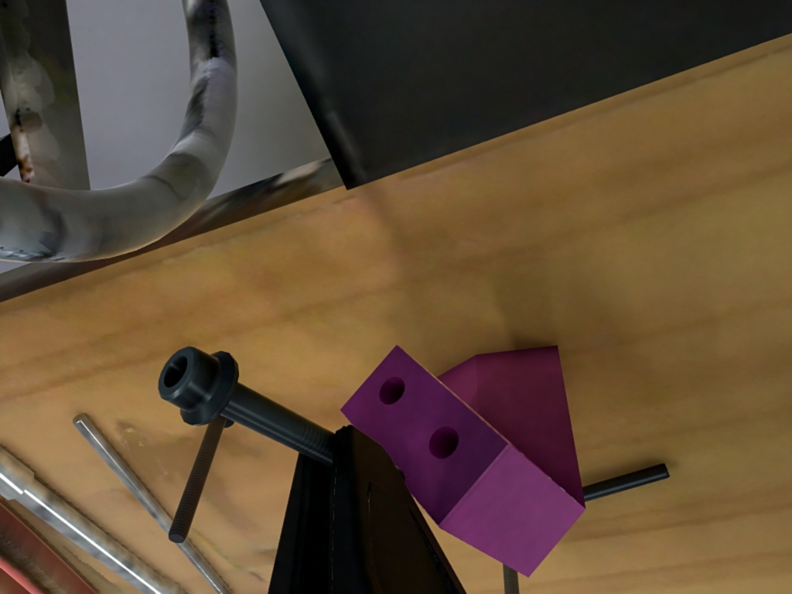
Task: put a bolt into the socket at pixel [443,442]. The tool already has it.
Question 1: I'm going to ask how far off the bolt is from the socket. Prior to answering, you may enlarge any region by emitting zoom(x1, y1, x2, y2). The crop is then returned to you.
zoom(270, 354, 510, 594)
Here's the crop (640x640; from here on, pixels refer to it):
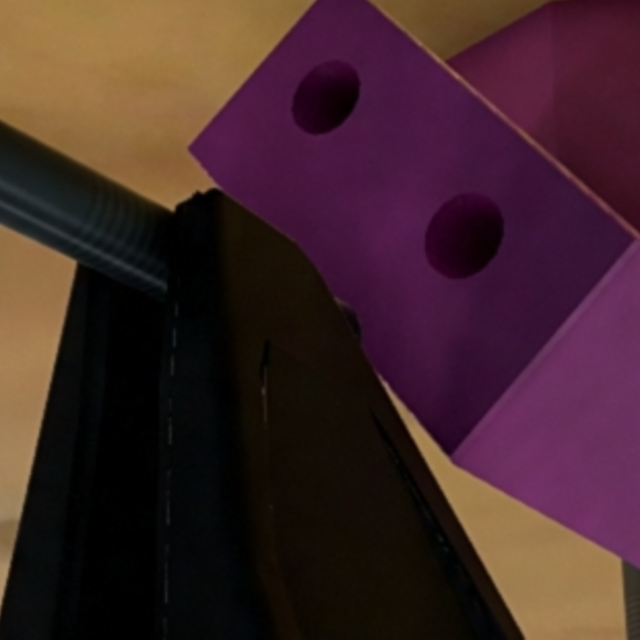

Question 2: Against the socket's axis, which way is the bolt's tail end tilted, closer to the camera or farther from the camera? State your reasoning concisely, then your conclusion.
If it were straight, the bolt would be seen about 39° from end-on
It's seen about 40° from end-on
Its tail end leans 40 - 39 = 1° farther from the camera, so its leading end points closer to the camera
So: farther

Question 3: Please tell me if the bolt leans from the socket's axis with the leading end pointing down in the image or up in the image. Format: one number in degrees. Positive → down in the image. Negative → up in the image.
-3
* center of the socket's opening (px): (463, 235)
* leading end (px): (336, 341)
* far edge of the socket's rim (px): (432, 216)
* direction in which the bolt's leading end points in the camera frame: [0.58, 0.48, 0.65]
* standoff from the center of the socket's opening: 10.6 mm
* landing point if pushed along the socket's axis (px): (406, 383)
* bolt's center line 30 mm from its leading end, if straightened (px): (87, 192)
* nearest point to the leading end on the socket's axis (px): (398, 186)
